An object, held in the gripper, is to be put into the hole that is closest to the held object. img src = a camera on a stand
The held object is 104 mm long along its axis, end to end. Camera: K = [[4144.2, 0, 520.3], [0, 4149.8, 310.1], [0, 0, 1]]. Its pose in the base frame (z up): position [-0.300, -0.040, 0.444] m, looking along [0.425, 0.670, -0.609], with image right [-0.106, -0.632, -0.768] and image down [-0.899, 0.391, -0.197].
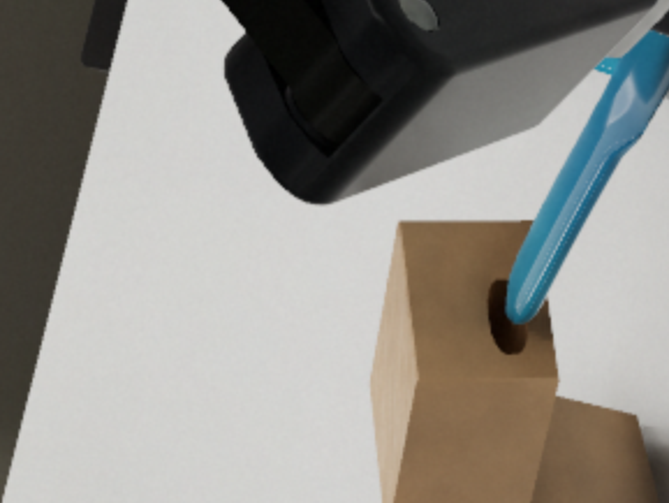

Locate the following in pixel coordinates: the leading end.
(512, 312)
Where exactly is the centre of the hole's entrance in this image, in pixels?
(507, 316)
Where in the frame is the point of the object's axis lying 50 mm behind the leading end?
(622, 104)
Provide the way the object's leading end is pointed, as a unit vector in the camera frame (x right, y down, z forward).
[-0.32, 0.60, 0.73]
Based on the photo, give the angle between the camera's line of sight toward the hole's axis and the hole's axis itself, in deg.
37.7°
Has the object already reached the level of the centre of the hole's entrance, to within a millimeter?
Yes
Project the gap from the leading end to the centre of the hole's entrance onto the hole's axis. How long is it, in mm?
0.8 mm
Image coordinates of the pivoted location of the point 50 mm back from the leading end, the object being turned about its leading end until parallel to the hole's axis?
(557, 103)
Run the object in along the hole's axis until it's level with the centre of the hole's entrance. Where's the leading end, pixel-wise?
(511, 315)
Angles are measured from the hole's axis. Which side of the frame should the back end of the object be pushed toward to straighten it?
Left
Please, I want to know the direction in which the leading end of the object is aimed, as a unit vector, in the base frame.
[-0.19, 0.93, -0.32]
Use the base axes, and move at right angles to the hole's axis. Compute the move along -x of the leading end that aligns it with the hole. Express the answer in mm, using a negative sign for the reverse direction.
+0.2
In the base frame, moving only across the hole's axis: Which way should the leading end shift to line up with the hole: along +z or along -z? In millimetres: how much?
+z, 0.6 mm
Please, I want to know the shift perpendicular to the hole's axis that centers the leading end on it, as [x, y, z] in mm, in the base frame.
[-0.2, 0.3, 0.6]
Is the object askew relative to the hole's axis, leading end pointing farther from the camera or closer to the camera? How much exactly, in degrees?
Closer, 3.9°
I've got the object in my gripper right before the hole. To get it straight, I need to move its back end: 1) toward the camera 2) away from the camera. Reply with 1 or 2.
1
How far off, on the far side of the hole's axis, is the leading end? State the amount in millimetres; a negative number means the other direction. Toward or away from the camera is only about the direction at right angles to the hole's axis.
+0.4
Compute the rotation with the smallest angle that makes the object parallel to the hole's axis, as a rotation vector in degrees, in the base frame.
[-11, -2, 1]
